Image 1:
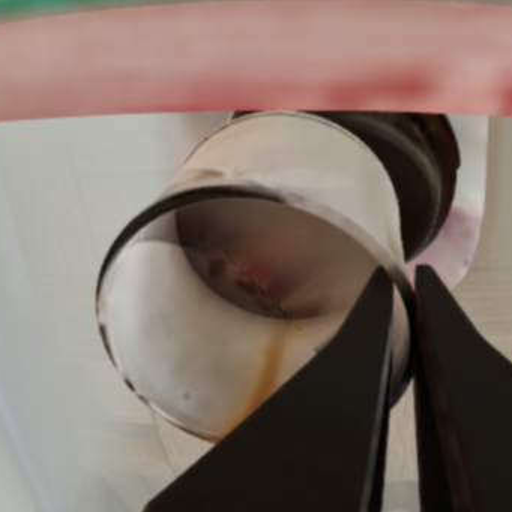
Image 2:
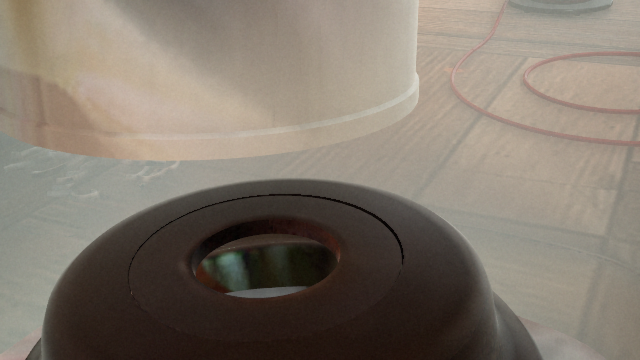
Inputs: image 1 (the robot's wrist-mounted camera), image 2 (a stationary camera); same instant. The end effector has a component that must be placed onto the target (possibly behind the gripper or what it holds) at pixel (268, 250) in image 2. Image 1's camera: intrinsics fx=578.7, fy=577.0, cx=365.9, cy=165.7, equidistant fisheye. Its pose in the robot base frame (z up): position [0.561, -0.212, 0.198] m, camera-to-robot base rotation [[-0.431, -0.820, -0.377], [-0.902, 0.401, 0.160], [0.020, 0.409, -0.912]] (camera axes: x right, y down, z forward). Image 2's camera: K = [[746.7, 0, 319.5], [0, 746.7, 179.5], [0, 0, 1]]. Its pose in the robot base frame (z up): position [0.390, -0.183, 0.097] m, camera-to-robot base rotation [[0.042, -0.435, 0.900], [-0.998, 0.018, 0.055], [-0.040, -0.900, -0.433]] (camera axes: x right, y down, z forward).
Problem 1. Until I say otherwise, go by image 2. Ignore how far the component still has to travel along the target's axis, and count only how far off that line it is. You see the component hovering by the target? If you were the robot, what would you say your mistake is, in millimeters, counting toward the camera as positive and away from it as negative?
-14.4 mm
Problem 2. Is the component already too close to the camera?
No
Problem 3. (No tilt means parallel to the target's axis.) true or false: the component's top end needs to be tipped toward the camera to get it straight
true
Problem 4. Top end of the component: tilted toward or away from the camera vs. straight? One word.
away
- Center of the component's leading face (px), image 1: (283, 222)
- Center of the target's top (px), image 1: (335, 211)
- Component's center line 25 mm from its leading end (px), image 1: (271, 267)
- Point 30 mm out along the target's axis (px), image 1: (332, 265)
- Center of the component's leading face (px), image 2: (211, 91)
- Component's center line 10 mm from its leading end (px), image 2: (207, 25)
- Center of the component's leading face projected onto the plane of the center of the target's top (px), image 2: (224, 210)
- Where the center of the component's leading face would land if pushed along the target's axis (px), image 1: (291, 189)
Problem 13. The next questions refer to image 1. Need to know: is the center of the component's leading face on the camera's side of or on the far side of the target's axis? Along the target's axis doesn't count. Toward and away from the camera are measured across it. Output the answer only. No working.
Camera's side
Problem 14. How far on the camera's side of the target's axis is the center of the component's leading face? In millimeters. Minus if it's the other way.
5.8
